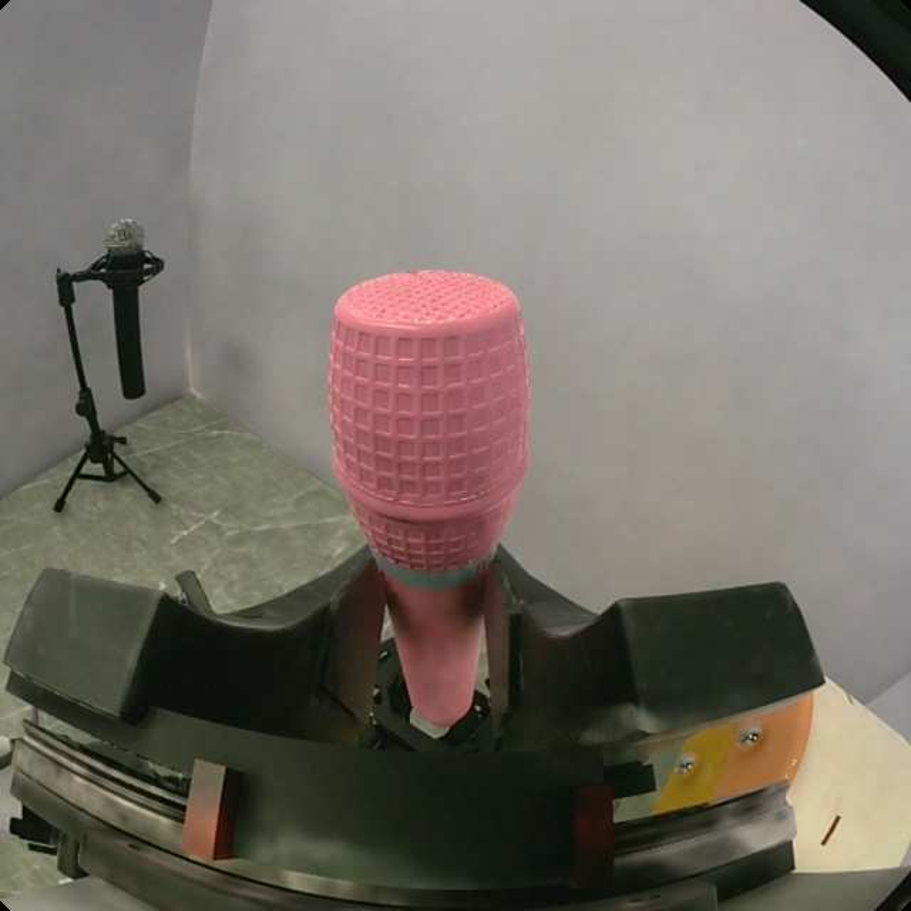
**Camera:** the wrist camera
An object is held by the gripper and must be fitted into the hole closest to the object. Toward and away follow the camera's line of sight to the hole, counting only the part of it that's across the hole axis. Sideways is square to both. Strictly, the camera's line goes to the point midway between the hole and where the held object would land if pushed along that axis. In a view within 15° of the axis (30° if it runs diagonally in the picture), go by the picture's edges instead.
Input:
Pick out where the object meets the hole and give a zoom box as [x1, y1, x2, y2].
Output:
[340, 640, 490, 790]
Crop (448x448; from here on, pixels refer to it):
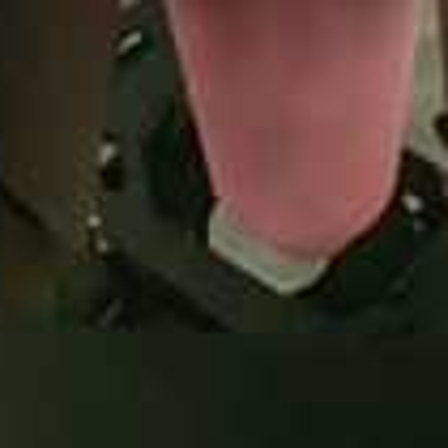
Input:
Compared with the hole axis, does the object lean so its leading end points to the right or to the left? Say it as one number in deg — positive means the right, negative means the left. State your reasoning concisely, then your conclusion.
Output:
Leading end at [307, 225]
50 mm back along its center line: [302, 139]
If it were straight, that would be at [365, 139]
The difference has a component of 53.3 px to the left
At about 6.01 px/mm, that's 53.3 / 6.01 = 8.9 mm
Its top leans asin(8.9 / 50) = 10° that way, so its leading end points to the right
So: 10
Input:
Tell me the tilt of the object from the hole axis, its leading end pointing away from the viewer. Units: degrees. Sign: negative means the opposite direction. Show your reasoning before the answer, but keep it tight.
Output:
Leading end at [307, 225]
50 mm back along its center line: [302, 139]
If it were straight, that would be at [365, 139]
The difference has a component of 28.3 px toward the viewer
At about 5.35 px/mm, that's 28.3 / 5.35 = 5.3 mm
Its top leans asin(5.3 / 50) = 6° that way, so its leading end points away from the viewer
So: 6
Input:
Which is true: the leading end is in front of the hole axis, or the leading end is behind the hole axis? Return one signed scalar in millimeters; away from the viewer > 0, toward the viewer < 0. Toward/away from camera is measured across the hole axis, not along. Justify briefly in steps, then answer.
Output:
Leading end at [307, 225], hole at [272, 231]
Gap along the axis ≈ 27.0 mm
Pushed straight in, it lands at [282, 260]
Its miss has a component of 20.2 px toward the viewer
Scale that way ≈ 4.2 px/mm
Offset = 20.2 / 4.2 = 4.8 mm
So: -4.8
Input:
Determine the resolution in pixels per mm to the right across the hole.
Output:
4.6
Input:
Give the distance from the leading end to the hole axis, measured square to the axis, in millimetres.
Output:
7.2 mm
